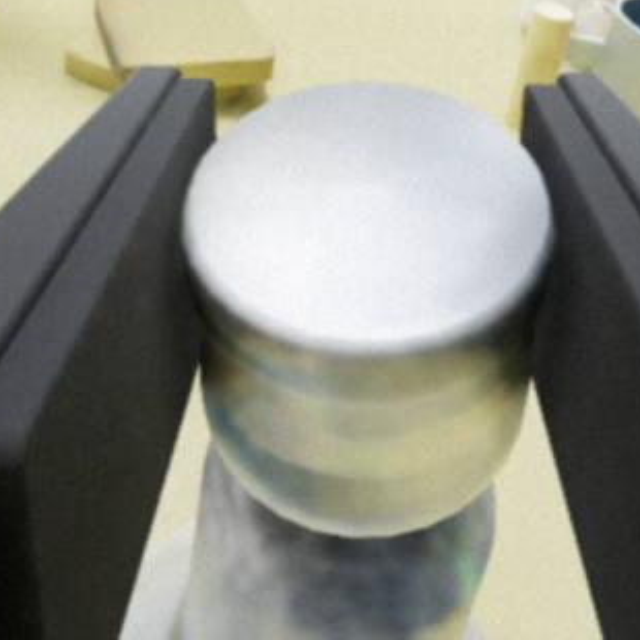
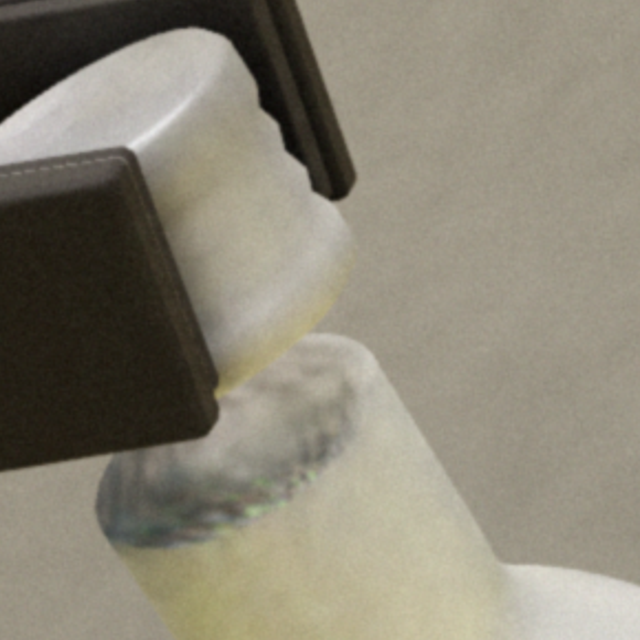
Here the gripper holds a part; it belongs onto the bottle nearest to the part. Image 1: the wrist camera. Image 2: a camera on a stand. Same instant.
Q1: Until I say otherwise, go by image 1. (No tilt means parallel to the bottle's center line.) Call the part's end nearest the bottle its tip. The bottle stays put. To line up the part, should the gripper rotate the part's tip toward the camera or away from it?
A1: Rotate the tip 8° toward the camera.
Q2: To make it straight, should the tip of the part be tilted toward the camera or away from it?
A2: The tip should be tilted 8° toward the camera.
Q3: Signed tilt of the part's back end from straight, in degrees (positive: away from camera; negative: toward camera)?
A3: -8°
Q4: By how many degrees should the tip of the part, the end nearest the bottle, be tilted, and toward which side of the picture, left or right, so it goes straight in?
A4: 7° to the left
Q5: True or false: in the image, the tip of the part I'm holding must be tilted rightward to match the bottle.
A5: False
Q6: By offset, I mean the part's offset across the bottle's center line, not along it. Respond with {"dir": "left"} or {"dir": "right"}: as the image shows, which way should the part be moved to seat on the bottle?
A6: {"dir": "right"}
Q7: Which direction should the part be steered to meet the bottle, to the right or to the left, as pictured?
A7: It should be steered to the right.
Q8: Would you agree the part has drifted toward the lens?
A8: No
